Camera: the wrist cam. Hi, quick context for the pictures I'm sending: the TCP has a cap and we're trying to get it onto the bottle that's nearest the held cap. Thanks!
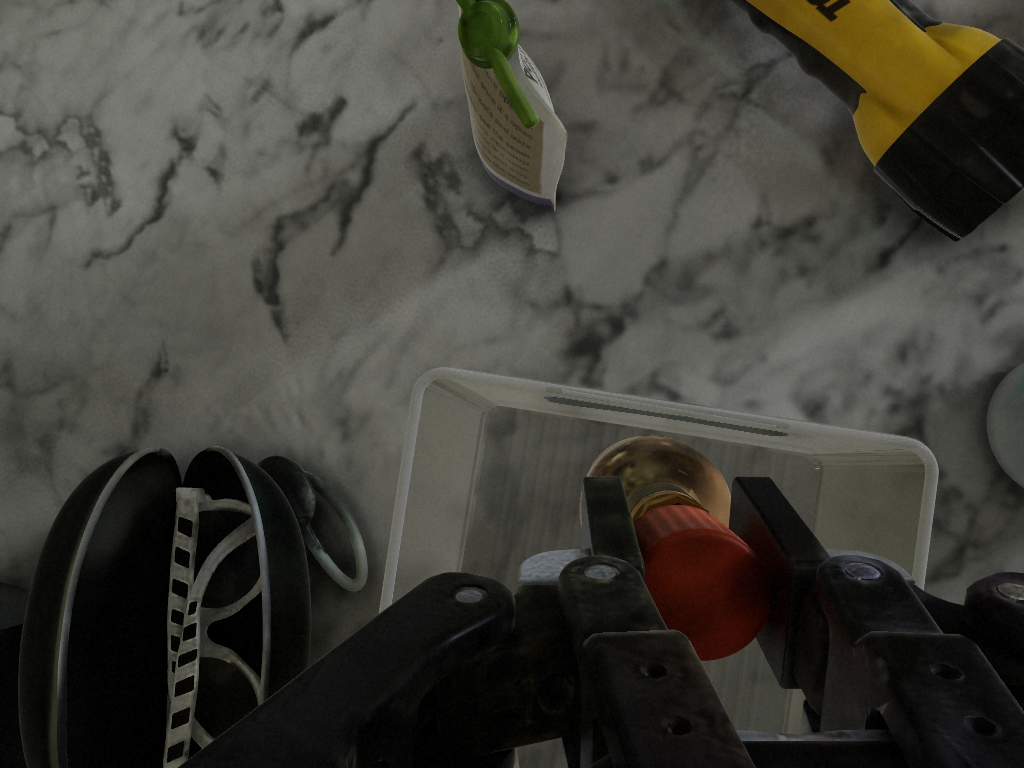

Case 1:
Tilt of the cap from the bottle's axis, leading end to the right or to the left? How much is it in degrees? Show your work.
Leading end at (677, 564)
20 mm back along its center line: (702, 604)
If it were straight, that would be at (686, 580)
The difference has a component of 15.2 px to the right
At about 6.27 px/mm, that's 15.2 / 6.27 = 2.4 mm
Its rear end leans asin(2.4 / 20) = 7° that way, so its leading end points to the left
Final answer: 7° left

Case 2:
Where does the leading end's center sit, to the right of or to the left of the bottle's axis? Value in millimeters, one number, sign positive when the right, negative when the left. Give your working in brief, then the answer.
Leading end at (677, 564), bottle at (675, 538)
Gap along the axis ≈ 36.2 mm
Pushed straight on, it lands at (665, 543)
Its miss has a component of 10.7 px to the left
Scale that way ≈ 4.5 px/mm
Offset = 10.7 / 4.5 = 2.4 mm
Final answer: -2.4

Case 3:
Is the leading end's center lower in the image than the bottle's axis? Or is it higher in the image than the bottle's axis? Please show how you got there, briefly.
Leading end at (677, 564), bottle at (675, 538)
Gap along the axis ≈ 36.2 mm
Pushed straight on, it lands at (665, 543)
Its miss has a component of 4.5 px toward the bottom of the picture
Scale that way ≈ 4.49 px/mm
Offset = 4.5 / 4.49 = 1.0 mm
Final answer: lower

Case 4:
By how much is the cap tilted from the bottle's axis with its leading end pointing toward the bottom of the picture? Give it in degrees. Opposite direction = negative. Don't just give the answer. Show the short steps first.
Leading end at (677, 564)
20 mm back along its center line: (702, 604)
If it were straight, that would be at (686, 580)
The difference has a component of 25.1 px toward the bottom of the picture
At about 6.26 px/mm, that's 25.1 / 6.26 = 4.0 mm
Its rear end leans asin(4.0 / 20) = 12° that way, so its leading end points toward the top of the picture
Final answer: -12

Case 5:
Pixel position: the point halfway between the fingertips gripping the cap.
(672, 525)

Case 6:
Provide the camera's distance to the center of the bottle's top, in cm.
20.5 cm

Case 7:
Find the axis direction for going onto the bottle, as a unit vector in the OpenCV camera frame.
[0.11, 0.07, 0.99]

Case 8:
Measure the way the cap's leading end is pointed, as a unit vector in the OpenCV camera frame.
[-0.01, -0.13, 0.99]

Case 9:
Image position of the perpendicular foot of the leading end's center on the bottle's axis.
(690, 558)
